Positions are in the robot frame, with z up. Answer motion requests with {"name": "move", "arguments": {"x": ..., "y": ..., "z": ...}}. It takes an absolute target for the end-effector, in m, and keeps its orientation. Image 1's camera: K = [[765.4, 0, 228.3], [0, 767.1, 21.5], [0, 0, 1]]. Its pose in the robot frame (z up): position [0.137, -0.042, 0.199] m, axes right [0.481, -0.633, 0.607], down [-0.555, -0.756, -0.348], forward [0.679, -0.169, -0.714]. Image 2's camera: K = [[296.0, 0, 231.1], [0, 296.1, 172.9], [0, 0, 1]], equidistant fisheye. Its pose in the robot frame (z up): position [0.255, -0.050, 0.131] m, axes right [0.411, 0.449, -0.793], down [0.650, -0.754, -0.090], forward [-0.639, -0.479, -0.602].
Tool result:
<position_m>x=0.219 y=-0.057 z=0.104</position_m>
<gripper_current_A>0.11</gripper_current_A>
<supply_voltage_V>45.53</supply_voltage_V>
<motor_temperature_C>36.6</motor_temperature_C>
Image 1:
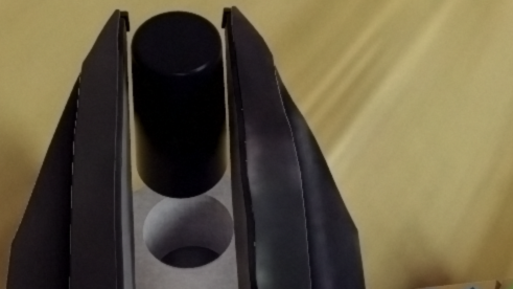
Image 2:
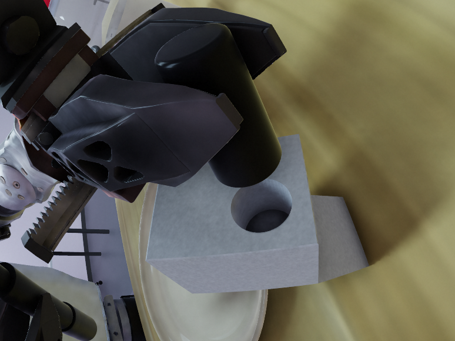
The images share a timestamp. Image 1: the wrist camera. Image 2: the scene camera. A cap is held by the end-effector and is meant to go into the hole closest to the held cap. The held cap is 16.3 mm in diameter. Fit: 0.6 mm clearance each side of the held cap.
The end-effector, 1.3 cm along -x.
{"name": "move", "arguments": {"x": 0.206, "y": -0.057, "z": 0.104}}

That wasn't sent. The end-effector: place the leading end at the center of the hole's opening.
{"name": "move", "arguments": {"x": 0.219, "y": -0.071, "z": 0.090}}
